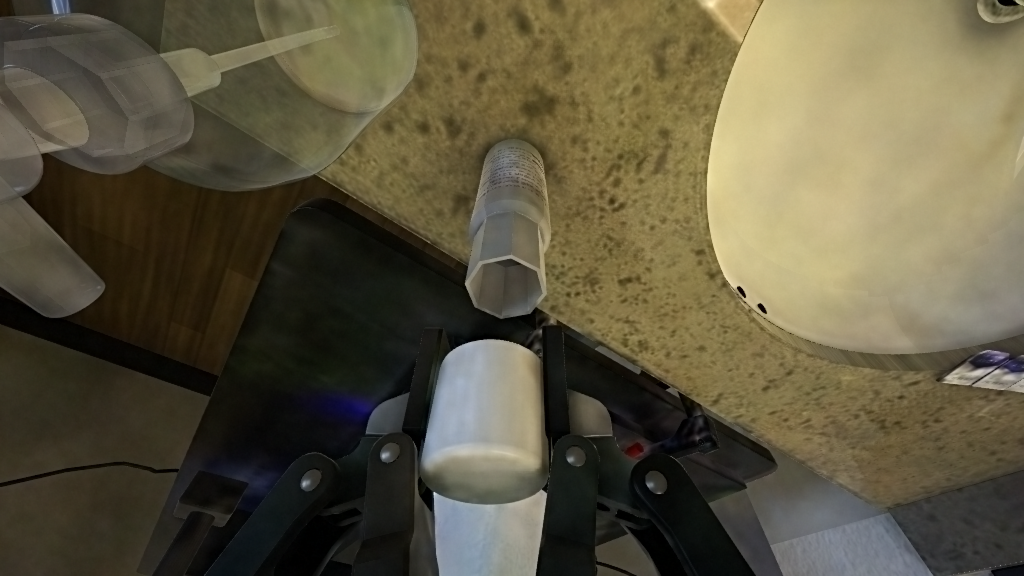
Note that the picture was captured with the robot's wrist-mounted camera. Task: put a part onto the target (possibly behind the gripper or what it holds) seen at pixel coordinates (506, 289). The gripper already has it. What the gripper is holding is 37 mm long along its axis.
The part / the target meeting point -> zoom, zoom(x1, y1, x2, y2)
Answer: zoom(330, 170, 700, 540)
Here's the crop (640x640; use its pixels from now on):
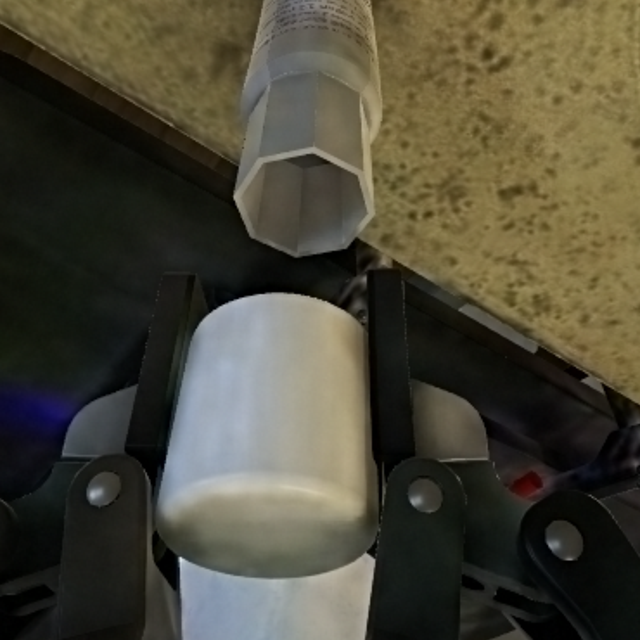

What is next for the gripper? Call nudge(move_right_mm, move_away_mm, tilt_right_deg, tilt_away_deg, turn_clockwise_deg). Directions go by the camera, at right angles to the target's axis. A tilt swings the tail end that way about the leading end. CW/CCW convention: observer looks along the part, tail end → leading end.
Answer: nudge(2.3, -15.6, -1, -1, 0)

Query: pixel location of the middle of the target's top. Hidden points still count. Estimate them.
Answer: (304, 205)

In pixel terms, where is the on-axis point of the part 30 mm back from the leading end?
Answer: (273, 498)

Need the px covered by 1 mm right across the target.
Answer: 4.7

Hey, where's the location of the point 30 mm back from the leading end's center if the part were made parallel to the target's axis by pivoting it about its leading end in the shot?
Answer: (271, 497)

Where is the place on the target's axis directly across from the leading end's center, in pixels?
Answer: (299, 293)
